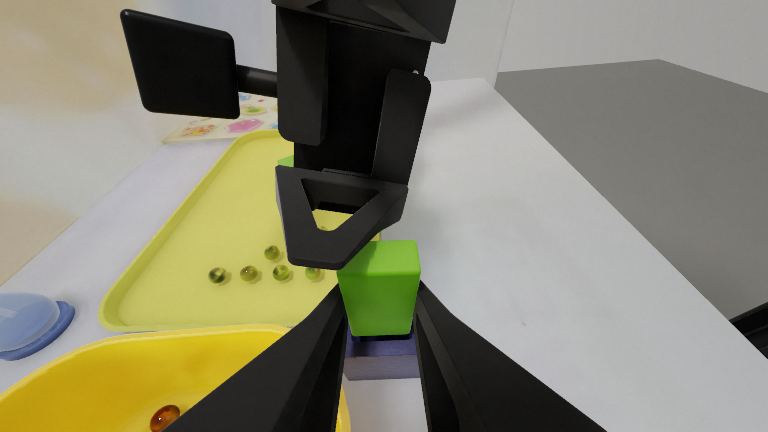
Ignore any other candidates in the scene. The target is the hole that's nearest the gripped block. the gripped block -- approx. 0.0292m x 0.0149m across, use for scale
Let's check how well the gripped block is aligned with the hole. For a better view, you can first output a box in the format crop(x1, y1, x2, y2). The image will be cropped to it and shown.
crop(300, 210, 450, 360)
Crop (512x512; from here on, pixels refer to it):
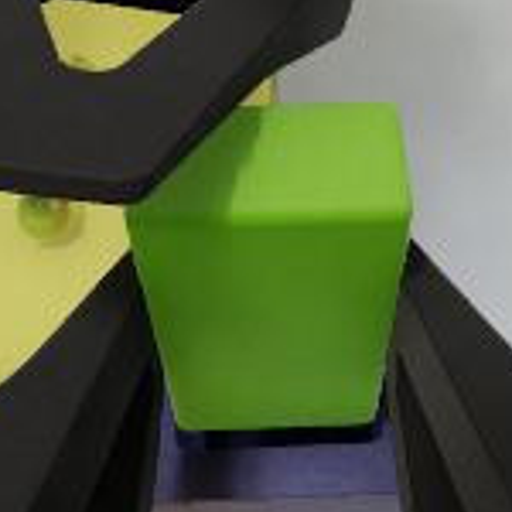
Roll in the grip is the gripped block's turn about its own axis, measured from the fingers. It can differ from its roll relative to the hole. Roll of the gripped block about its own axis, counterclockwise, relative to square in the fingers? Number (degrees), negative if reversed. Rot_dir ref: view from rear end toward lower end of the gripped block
+1
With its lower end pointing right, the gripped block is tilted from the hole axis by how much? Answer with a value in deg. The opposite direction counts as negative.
-3
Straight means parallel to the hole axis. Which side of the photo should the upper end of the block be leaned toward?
The left.
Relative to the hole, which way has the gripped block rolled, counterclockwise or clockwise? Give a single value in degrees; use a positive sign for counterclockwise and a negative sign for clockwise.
+1
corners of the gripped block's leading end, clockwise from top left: (182, 337), (366, 330), (376, 427), (177, 435)
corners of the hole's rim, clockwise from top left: (181, 341), (374, 332), (384, 442), (173, 451)
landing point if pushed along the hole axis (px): (277, 389)
